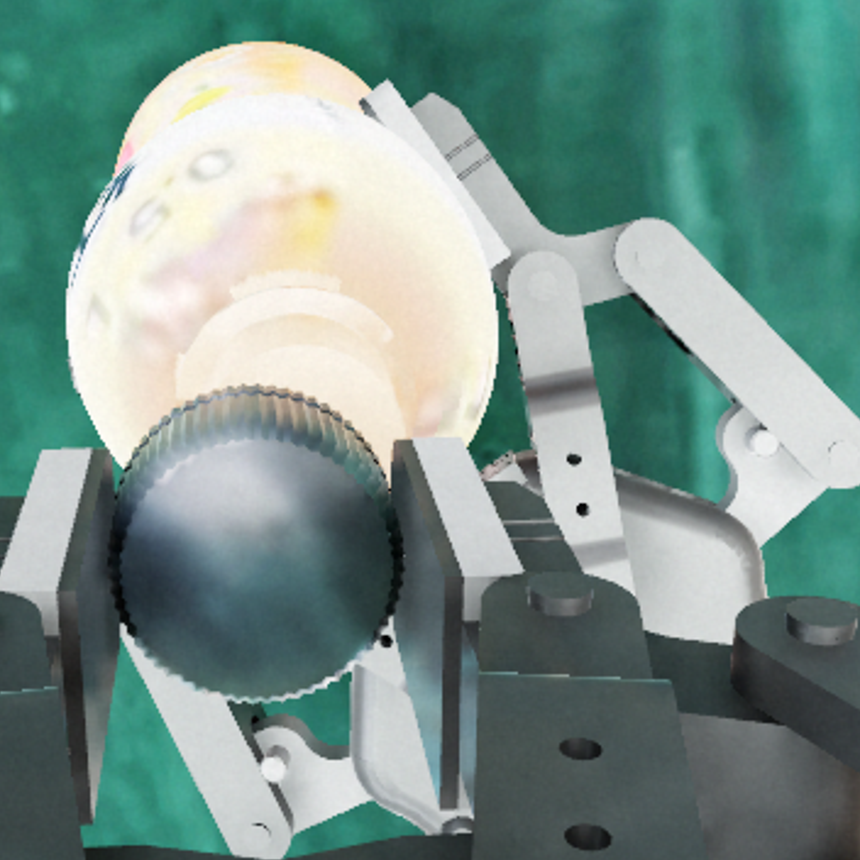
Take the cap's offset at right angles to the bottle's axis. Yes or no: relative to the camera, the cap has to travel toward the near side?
Yes
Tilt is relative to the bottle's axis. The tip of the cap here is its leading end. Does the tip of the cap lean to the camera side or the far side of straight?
It leans to the far side, by 4.1°.
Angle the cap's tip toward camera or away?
toward
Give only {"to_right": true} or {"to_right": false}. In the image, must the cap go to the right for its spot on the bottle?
{"to_right": true}
